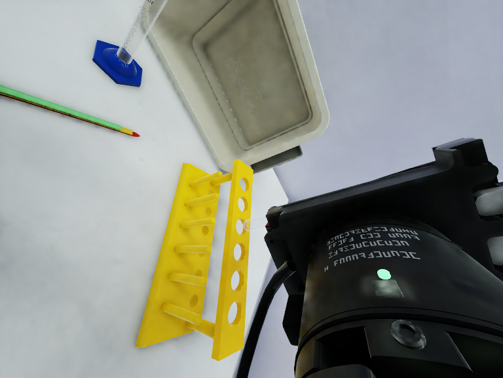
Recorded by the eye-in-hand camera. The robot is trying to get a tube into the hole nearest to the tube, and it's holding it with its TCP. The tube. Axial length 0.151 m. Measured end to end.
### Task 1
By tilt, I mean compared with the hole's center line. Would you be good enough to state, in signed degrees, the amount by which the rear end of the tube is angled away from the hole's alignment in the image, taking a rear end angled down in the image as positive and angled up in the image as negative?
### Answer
-6°
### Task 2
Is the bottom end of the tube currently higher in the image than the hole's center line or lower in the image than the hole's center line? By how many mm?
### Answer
0.0 mm
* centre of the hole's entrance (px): (241, 226)
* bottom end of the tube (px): (244, 226)
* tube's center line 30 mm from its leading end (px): (263, 221)
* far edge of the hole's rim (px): (246, 226)
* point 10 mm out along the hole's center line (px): (247, 226)
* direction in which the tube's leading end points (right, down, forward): [-0.83, 0.31, 0.47]
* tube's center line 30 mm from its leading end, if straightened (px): (262, 224)
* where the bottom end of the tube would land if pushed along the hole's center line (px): (241, 226)
